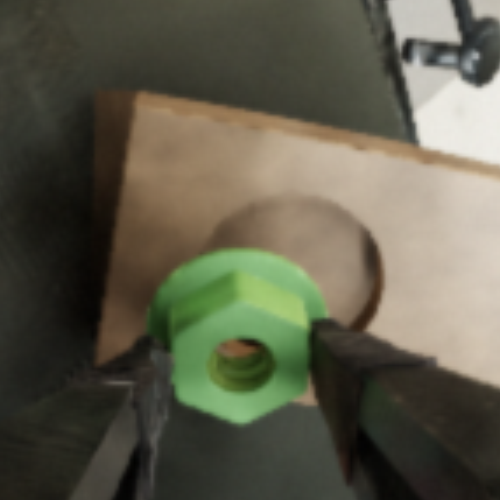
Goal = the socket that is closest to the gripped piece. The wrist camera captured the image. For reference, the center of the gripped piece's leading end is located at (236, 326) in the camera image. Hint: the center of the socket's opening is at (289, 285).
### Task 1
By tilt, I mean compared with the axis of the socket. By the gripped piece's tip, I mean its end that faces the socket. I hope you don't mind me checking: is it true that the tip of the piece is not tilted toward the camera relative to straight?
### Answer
No

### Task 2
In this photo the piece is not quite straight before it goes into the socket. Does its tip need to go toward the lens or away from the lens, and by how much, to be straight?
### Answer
Away from the lens, 7°

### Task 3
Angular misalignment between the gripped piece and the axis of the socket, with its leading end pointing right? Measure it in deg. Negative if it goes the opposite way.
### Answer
-1

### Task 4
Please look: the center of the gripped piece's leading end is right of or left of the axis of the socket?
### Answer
left

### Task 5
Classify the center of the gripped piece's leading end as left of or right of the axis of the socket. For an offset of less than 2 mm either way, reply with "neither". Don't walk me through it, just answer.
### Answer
left
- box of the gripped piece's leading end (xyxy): [145, 245, 326, 397]
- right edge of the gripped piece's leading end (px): (326, 311)
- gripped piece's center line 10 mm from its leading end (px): (240, 356)
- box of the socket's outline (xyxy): [193, 193, 383, 368]
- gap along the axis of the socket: 16.0 mm
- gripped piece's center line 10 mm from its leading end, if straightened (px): (238, 351)
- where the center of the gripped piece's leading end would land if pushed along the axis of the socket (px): (233, 291)
